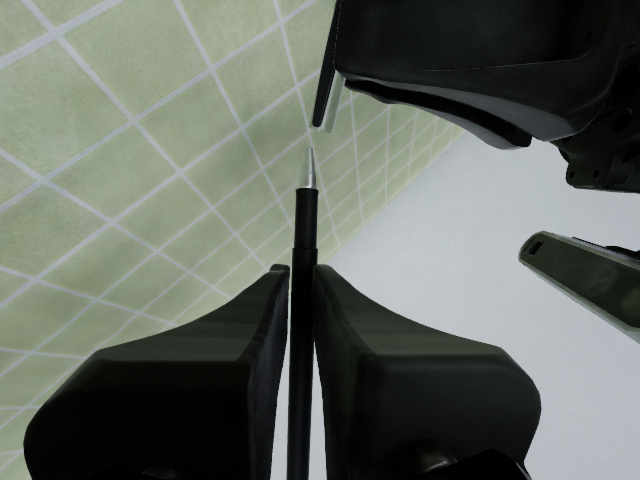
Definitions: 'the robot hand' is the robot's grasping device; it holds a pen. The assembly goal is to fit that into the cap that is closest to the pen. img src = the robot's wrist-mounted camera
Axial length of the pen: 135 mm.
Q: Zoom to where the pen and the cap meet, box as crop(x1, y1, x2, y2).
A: crop(240, 110, 380, 250)
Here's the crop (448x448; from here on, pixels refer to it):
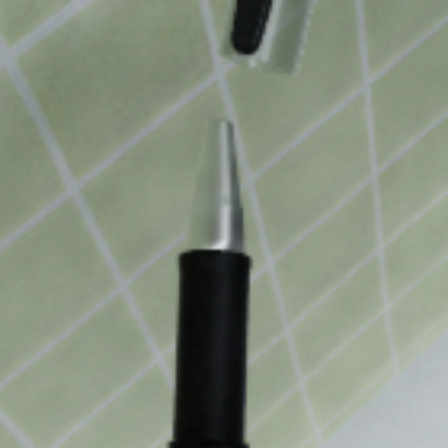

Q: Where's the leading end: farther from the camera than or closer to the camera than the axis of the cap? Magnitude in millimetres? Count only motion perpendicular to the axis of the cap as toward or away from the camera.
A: Can't tell exactly from this view: somewhere between 10.0 mm closer and 5.0 mm farther. I'd look again from closer, or from another side.

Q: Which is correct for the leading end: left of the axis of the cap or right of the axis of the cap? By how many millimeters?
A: 2.9 mm left

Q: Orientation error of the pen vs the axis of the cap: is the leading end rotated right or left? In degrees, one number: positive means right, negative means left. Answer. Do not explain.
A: -11

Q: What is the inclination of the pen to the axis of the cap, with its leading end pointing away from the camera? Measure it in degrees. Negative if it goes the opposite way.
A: 16

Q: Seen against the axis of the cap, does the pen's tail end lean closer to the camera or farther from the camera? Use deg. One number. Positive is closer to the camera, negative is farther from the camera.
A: 16
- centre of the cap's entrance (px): [257, 65]
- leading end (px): [219, 122]
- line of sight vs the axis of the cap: 84°
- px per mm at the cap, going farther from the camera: 0.9
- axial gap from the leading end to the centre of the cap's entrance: 7.6 mm
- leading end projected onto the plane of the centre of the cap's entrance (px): [234, 53]
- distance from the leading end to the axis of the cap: 6.2 mm
